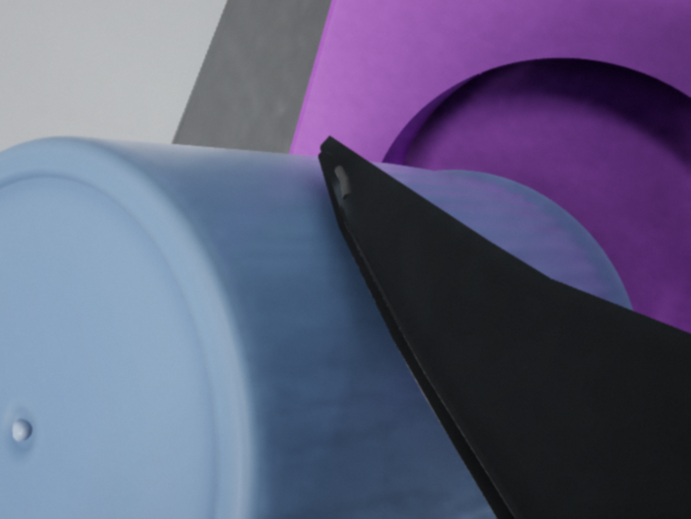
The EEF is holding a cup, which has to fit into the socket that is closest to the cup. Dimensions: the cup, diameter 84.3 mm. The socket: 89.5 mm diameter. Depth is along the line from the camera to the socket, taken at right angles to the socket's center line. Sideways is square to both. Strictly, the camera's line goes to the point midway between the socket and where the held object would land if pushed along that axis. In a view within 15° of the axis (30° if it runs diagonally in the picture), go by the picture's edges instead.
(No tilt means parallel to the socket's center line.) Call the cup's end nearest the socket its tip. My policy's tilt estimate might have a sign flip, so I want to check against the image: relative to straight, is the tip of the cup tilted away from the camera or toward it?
The tip is tilted away from the camera.

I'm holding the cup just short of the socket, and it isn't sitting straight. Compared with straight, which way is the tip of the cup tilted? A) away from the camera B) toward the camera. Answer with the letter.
A

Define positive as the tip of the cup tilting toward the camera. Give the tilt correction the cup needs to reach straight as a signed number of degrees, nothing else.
17

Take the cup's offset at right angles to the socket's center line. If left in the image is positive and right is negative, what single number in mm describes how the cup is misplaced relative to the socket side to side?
+9.7 mm

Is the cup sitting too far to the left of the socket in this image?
Yes

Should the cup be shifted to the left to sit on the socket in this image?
No

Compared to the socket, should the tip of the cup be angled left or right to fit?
Left.

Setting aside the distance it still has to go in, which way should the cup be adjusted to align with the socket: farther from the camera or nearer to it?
Nearer

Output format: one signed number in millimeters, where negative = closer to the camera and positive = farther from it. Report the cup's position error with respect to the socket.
25.4

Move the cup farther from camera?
No
